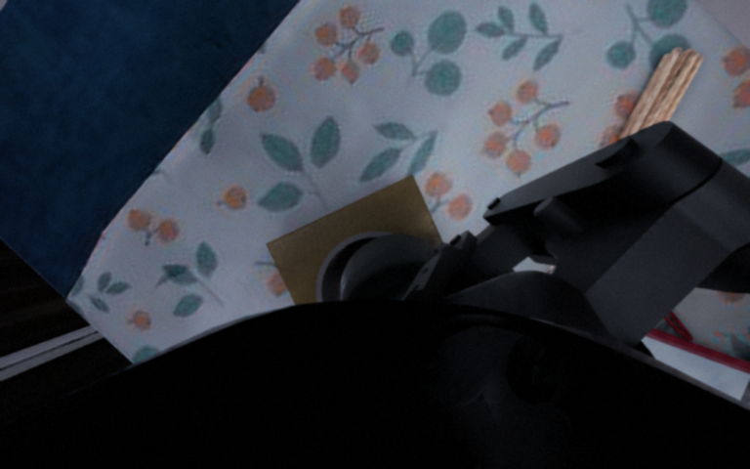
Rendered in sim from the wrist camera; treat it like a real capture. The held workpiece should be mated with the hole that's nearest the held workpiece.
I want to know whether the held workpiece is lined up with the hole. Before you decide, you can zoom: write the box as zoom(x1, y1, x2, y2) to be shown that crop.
zoom(270, 170, 520, 420)
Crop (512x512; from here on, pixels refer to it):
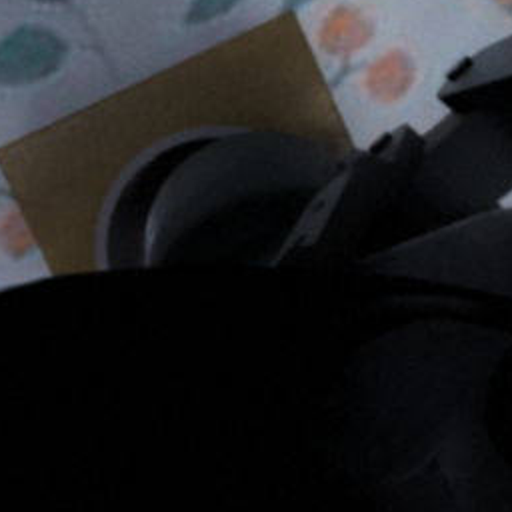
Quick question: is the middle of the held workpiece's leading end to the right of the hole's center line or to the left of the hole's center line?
right
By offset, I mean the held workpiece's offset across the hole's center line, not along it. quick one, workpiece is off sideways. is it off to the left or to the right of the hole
to the right
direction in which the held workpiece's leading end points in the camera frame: [-0.02, -0.14, 0.99]
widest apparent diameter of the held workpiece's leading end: 234 px
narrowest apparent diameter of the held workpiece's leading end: 222 px
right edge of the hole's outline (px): [334, 254]
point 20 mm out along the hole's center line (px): [215, 272]
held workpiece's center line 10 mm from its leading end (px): [266, 258]
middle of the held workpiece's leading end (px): [262, 246]
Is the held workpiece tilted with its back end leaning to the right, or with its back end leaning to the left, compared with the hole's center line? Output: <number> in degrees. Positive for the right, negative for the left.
+5
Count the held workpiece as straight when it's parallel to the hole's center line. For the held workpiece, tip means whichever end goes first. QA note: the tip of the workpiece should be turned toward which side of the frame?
Right
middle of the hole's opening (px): [218, 250]
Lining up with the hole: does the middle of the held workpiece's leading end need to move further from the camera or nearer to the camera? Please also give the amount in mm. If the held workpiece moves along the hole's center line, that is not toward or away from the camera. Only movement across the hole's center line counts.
further, 3.7 mm
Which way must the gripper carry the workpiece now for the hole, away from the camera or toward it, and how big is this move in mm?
Away from the camera, 3.7 mm.
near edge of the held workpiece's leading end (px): [265, 130]
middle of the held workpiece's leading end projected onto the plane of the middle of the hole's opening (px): [261, 241]
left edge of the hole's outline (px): [106, 247]
